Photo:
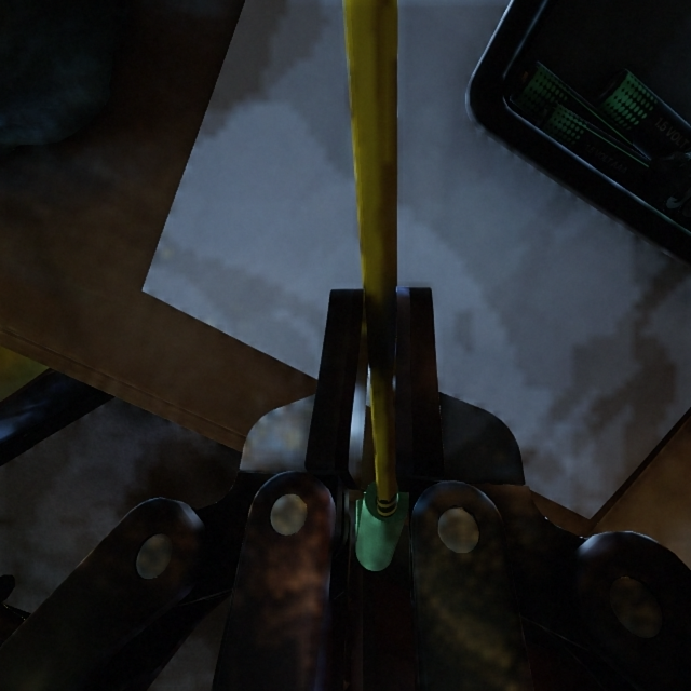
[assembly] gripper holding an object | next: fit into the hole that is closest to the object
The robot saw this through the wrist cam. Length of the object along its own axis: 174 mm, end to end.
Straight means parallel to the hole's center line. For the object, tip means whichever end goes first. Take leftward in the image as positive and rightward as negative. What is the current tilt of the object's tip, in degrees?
-7.7°
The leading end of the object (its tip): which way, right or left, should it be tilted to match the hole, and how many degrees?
Left, 7.7°
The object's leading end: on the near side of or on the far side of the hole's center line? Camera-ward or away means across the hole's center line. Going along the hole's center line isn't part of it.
Near side
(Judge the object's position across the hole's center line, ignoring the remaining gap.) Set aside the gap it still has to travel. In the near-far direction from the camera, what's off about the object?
It's too near the camera.
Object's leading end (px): (388,510)
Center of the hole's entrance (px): (386,499)
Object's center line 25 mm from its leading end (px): (387,476)
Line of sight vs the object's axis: 25.3 degrees
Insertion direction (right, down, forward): [-0.05, 0.77, 0.63]
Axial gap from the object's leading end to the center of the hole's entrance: 2.1 mm
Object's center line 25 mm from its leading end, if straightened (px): (397,476)
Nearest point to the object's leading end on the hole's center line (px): (387,496)
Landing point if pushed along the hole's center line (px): (387,512)
